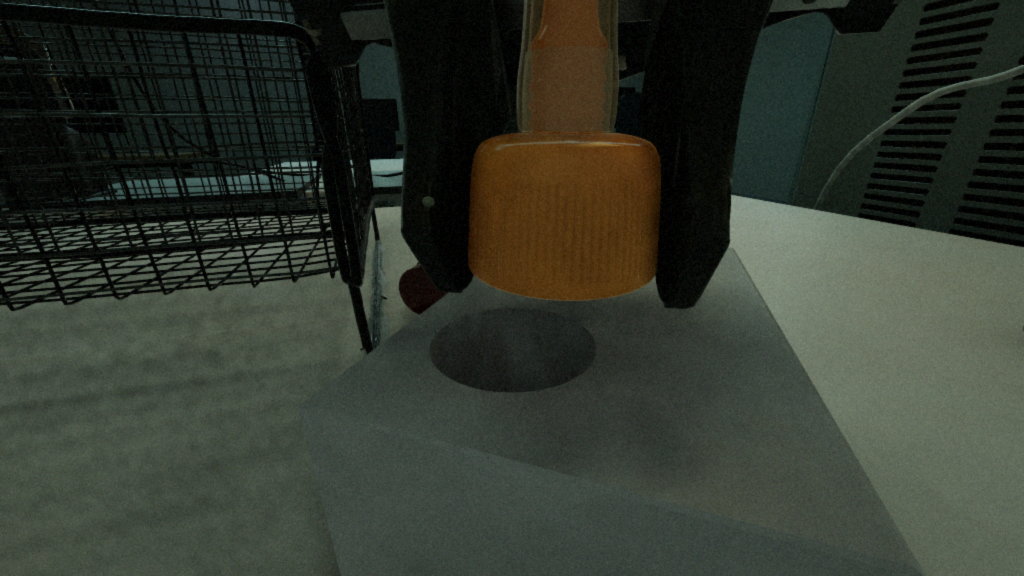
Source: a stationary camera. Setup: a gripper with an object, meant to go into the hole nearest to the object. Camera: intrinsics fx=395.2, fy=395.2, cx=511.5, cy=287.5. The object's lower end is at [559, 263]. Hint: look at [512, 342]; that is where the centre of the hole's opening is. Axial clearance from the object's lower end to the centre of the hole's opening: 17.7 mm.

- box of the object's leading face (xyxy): [468, 238, 655, 301]
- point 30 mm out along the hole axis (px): [511, 191]
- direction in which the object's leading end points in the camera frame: [0.00, 0.92, 0.39]
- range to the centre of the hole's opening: 8.1 cm
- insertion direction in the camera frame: [0.01, 0.93, 0.37]
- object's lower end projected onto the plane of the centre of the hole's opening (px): [556, 349]
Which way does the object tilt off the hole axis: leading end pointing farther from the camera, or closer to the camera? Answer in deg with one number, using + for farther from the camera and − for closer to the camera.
1
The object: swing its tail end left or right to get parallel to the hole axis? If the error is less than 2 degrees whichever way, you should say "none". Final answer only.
none
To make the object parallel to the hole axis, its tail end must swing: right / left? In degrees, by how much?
left, 1 degree
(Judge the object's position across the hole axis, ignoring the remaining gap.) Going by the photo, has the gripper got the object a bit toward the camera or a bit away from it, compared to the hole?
A bit toward the camera, 2.5 mm.
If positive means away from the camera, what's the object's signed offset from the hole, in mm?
-2.5 mm
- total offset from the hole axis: 9.2 mm
